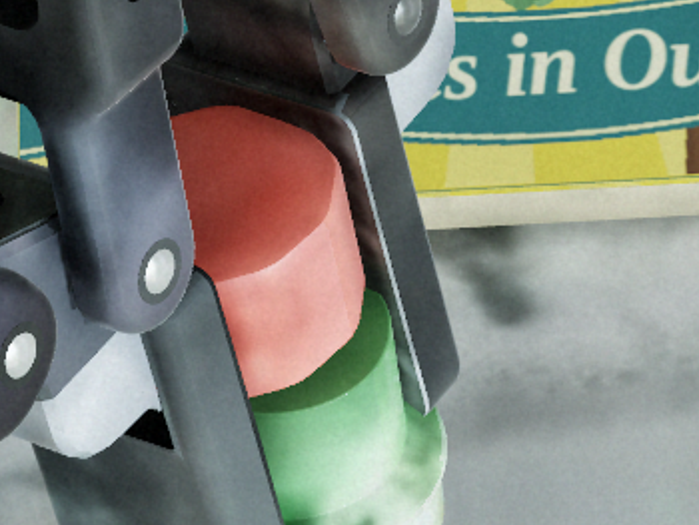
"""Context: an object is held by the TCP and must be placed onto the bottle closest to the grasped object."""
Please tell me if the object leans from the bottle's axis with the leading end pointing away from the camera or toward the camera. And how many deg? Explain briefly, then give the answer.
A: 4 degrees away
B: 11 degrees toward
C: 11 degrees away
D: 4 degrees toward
If it were straight, the object would be seen about 44° from end-on
It's seen about 48° from end-on
Its back end leans 48 - 44 = 4° away from the camera, so its leading end points toward the camera
Answer: D

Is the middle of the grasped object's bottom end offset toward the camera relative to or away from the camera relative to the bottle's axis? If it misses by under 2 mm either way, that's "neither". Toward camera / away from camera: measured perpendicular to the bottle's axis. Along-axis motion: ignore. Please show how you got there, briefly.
Leading end at (233,312), bottle at (275,331)
Gap along the axis ≈ 2.4 mm
Pushed straight on, it lands at (235,331)
Its miss has a component of 3.9 px away from the camera
Scale that way ≈ 8.09 px/mm
Offset = 3.9 / 8.09 = 0.5 mm
Answer: neither

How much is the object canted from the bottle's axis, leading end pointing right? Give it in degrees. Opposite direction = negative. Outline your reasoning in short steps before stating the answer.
Leading end at (233,312)
10 mm back along its center line: (214,229)
If it were straight, that would be at (224,232)
The difference has a component of 9.1 px left
At about 11.47 px/mm, that's 9.1 / 11.47 = 0.8 mm
Its back end leans asin(0.8 / 10) = 5° that way, so its leading end points right
Answer: 5
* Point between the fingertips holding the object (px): (266,474)
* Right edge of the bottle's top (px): (391,318)
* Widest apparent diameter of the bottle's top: 231 px
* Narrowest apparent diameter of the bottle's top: 164 px
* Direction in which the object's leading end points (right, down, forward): [0.18, 0.70, 0.69]
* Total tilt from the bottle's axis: 5 degrees
